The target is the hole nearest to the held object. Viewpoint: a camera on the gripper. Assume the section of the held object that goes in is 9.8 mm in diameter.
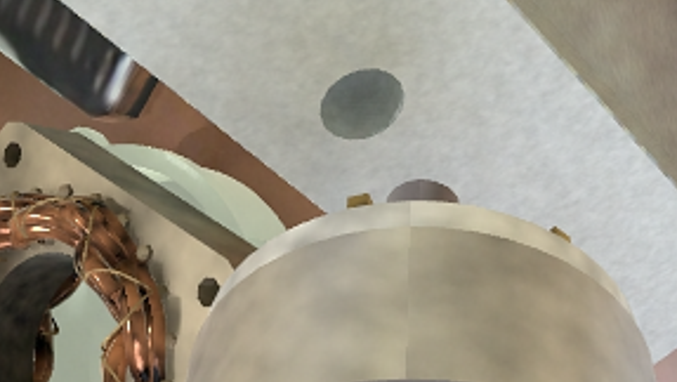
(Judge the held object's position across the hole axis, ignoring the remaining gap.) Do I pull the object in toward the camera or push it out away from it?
Push it out away from the camera, 2 mm.
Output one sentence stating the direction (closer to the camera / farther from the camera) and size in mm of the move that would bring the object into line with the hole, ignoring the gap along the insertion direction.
Move it 2 mm farther from the camera.
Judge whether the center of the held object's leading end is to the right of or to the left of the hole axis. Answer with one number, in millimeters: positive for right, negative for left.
+2
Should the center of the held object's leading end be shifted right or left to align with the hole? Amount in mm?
2 mm left
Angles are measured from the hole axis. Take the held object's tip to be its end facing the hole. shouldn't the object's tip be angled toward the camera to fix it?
yes
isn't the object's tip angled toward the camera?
no
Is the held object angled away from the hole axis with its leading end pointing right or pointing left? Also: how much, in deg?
17 deg right
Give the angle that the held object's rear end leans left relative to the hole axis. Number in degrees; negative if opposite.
+17
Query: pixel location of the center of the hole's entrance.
(362, 105)
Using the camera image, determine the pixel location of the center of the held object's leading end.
(422, 207)
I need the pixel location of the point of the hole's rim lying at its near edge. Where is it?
(347, 73)
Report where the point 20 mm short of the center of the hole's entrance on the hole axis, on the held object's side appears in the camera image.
(401, 191)
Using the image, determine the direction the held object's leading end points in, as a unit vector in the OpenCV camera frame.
[0.04, -0.60, 0.80]
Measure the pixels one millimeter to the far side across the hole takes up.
5.2
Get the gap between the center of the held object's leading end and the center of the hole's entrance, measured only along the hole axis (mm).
27
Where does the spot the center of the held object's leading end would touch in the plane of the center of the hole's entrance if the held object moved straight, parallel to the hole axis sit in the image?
(367, 89)
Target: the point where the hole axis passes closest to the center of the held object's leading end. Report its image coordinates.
(417, 223)
